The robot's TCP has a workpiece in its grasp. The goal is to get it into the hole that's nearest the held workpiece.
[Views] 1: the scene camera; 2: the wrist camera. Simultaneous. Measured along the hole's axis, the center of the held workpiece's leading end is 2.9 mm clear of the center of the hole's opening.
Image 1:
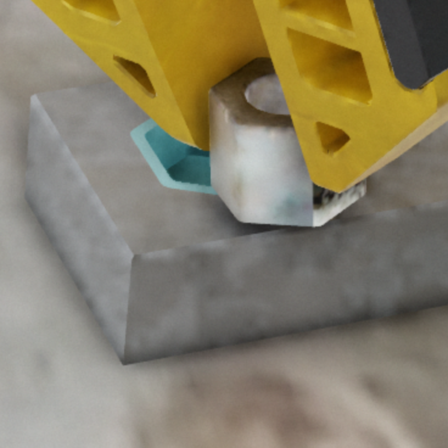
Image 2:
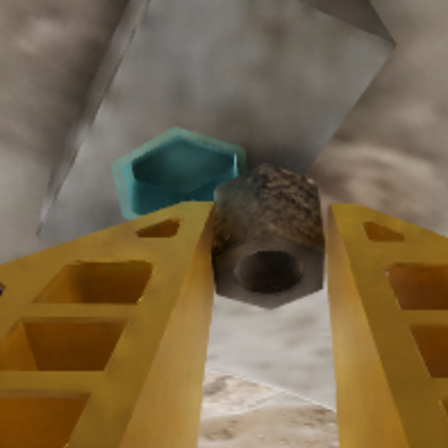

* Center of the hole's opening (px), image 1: (224, 146)
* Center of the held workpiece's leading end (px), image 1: (288, 187)
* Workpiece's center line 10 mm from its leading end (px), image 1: (287, 119)
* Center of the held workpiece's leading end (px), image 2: (267, 205)
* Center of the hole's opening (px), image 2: (183, 183)
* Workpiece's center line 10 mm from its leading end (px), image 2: (269, 252)
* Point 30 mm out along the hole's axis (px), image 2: (187, 346)
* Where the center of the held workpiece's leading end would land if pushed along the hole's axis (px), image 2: (265, 194)
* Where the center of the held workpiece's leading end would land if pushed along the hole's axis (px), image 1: (286, 206)

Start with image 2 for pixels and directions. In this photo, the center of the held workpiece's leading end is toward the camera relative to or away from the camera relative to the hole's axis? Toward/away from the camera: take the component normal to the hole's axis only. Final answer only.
Away

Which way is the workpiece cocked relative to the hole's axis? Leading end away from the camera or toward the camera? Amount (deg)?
0°

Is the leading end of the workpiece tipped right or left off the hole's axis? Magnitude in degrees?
Right, 6°

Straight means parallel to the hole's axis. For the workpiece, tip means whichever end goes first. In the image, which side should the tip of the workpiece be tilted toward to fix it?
Left

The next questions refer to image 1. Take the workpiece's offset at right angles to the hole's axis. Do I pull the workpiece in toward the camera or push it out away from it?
Push it out away from the camera, 12 mm.

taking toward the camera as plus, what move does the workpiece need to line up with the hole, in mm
-12 mm
